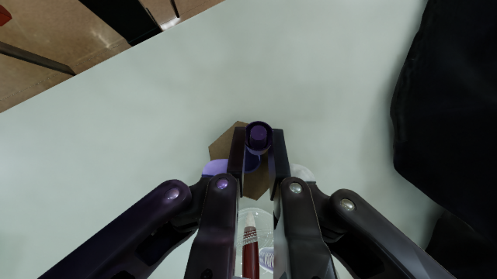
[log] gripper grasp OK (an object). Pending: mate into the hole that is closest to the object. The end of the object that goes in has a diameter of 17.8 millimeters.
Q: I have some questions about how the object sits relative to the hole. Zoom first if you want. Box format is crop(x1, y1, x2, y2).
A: crop(210, 80, 310, 180)
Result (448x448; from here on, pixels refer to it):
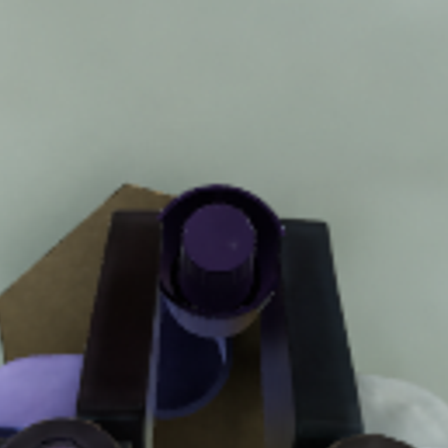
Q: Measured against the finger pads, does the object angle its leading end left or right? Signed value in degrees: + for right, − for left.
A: +2
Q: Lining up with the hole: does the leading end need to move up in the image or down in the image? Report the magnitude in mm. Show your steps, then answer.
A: Leading end at (214, 290), hole at (165, 350)
Gap along the axis ≈ 1.4 mm
Pushed straight in, it lands at (214, 292)
Its miss has a component of 56.7 px up in the image
Scale that way ≈ 6.1 px/mm
Offset = 56.7 / 6.1 = 9.3 mm
Final answer: down, 9.3 mm
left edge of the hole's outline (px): (106, 350)
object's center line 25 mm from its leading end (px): (217, 244)
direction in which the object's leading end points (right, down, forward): [0.04, 0.27, 0.96]
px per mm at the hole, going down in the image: 6.2
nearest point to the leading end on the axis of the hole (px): (164, 348)
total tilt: 1 degree
